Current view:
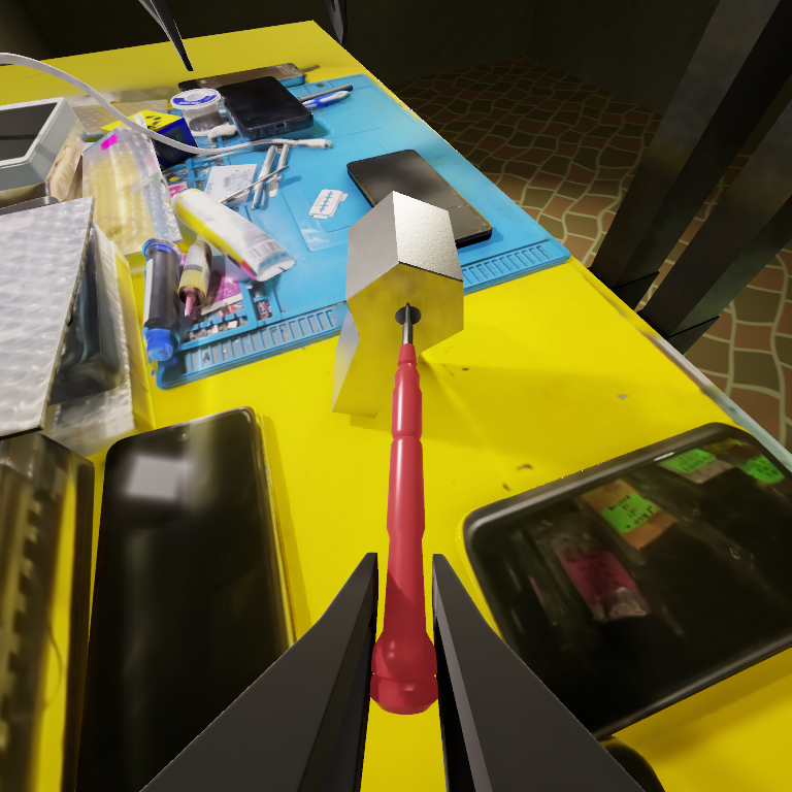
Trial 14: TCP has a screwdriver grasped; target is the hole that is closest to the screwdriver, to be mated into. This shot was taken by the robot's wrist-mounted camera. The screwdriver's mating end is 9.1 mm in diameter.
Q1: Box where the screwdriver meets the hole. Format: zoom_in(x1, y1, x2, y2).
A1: zoom_in(340, 250, 470, 380)
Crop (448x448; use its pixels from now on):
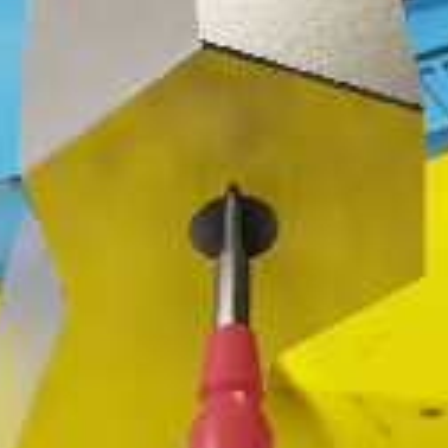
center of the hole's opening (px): [234, 230]
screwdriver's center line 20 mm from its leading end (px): [232, 337]
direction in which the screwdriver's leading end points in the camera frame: [0.02, -0.91, 0.41]
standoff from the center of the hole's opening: 2 mm
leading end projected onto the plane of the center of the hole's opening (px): [232, 169]
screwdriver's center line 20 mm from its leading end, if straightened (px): [246, 317]
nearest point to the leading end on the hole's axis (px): [234, 239]

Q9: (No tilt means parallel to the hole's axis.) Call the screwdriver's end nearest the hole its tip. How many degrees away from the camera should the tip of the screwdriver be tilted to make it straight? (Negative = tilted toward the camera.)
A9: 9°

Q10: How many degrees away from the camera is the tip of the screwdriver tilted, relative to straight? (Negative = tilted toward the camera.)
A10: -9°

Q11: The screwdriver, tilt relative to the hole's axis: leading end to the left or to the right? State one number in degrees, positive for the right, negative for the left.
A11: 5

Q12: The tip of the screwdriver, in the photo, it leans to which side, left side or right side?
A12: right

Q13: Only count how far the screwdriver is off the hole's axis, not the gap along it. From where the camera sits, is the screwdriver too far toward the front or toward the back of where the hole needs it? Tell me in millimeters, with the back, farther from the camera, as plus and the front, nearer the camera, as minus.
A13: -9 mm
